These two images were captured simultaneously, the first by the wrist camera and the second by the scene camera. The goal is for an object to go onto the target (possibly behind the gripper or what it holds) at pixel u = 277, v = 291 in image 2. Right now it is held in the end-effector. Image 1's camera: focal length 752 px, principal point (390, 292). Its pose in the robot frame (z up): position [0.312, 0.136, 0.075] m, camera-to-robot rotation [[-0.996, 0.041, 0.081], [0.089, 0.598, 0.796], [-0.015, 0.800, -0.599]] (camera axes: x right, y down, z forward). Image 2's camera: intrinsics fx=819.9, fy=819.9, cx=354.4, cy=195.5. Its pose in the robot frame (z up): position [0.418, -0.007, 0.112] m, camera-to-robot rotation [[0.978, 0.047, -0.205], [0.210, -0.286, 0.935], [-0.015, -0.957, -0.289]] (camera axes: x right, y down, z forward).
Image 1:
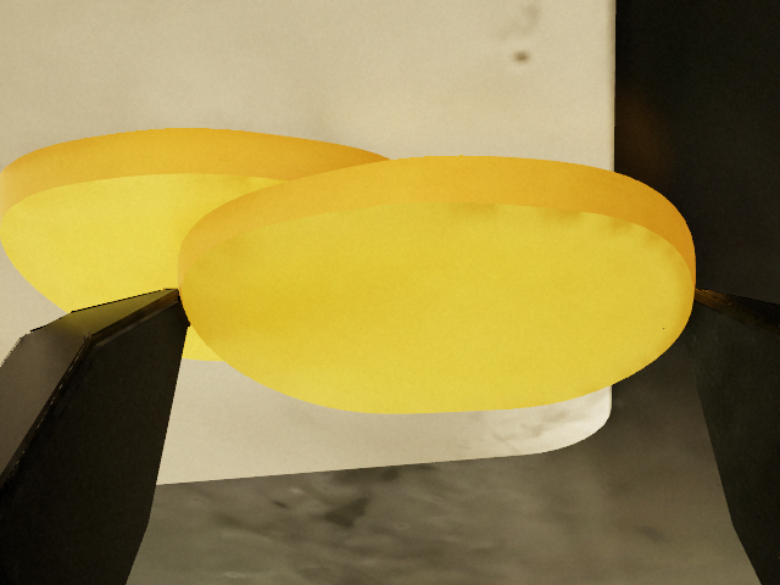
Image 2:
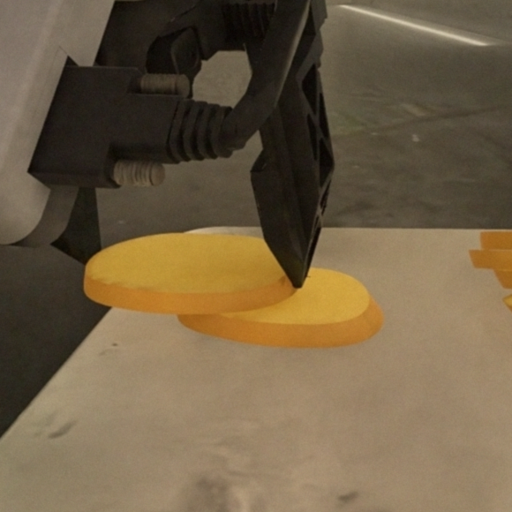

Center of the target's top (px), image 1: (233, 282)
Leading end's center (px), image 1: (434, 292)
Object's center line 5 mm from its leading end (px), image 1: (435, 321)
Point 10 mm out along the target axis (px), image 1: (222, 340)
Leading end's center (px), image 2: (194, 278)
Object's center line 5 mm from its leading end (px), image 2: (192, 264)
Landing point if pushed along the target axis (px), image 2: (194, 281)
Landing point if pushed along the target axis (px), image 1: (434, 286)
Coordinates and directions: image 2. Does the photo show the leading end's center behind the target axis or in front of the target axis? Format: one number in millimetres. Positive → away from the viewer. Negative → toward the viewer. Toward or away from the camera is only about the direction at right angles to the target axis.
+13
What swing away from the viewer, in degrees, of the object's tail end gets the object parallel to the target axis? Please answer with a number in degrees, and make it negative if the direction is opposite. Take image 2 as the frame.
+1.1
